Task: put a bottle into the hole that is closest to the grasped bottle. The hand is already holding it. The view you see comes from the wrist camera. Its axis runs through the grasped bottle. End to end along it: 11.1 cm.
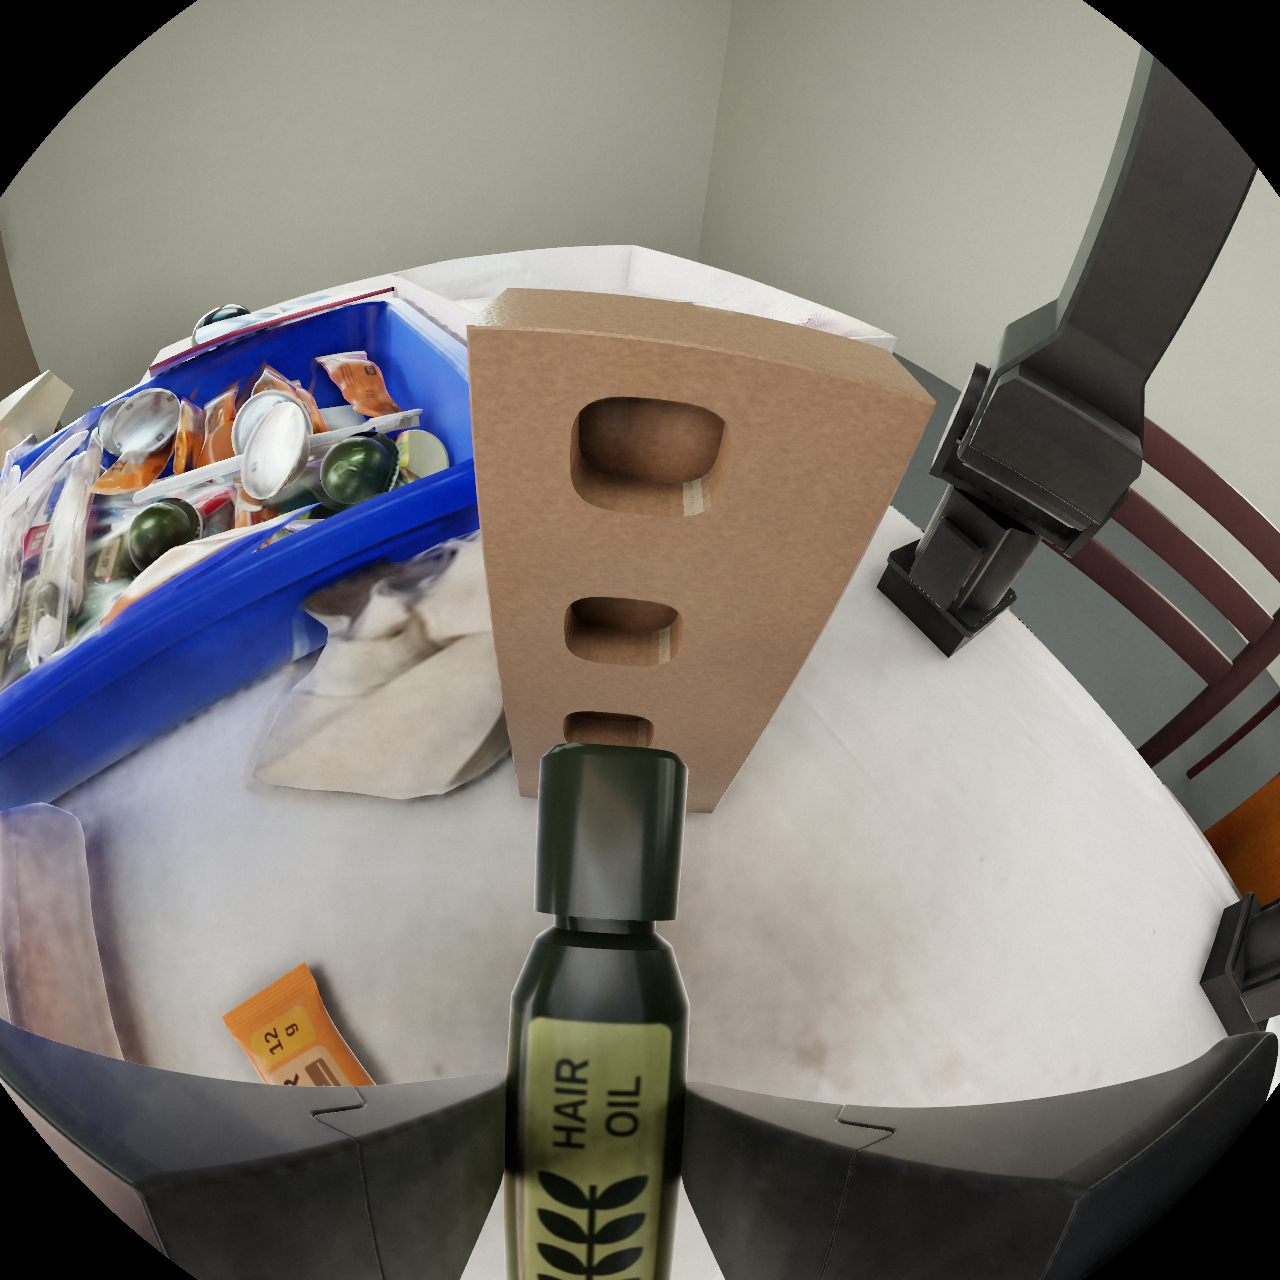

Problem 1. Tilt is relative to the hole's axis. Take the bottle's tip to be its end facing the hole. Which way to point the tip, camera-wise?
Away from the camera.
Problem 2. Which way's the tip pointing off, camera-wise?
Toward the camera.
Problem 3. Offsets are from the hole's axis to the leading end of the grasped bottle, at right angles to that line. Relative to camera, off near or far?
Near
